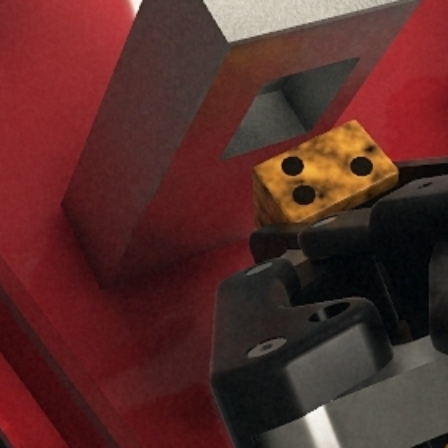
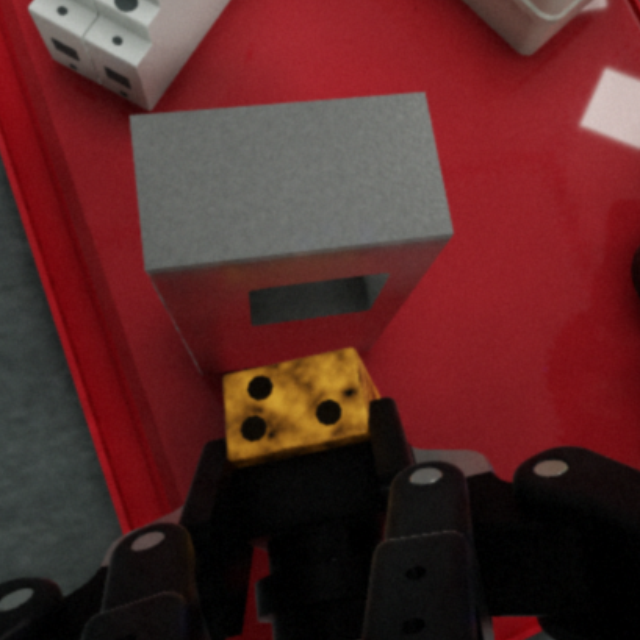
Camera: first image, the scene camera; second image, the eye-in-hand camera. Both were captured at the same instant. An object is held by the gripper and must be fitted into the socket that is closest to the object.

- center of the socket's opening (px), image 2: (316, 301)
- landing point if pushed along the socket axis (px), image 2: (296, 309)
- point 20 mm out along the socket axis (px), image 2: (329, 390)
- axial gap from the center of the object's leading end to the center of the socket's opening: 17.5 mm
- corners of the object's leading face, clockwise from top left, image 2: (220, 373), (354, 344), (381, 395), (268, 419)
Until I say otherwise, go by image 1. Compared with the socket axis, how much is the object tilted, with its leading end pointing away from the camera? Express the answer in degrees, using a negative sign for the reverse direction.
13
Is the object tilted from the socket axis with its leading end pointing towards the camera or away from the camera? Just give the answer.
away
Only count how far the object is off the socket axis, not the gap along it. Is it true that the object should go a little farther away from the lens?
No
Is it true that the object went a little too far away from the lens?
Yes
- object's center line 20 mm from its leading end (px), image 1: (349, 245)
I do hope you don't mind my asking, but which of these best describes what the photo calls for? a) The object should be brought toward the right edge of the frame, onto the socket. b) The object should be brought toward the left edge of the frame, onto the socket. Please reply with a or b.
a
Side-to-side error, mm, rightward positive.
-6.5 mm
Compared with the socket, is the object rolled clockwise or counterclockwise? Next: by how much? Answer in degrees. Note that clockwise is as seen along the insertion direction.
15° counterclockwise
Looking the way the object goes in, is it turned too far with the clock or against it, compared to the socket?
Against it
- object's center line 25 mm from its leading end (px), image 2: (321, 498)
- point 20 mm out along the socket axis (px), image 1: (330, 176)
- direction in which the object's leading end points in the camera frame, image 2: [-0.17, -0.87, 0.47]
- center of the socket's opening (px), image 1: (289, 109)
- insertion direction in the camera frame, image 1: [-0.47, -0.78, 0.41]
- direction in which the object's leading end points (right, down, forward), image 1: [-0.50, -0.63, 0.59]
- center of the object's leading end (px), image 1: (302, 184)
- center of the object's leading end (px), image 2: (307, 385)
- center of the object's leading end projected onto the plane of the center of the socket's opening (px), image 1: (267, 125)
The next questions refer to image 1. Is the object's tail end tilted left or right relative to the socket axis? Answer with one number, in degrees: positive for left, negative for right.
-6
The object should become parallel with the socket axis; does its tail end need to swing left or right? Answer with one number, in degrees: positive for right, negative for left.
-6
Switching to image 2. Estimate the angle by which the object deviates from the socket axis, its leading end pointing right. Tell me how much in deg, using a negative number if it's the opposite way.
1
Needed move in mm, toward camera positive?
4.9 mm
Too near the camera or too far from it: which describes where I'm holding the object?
Too far from it.
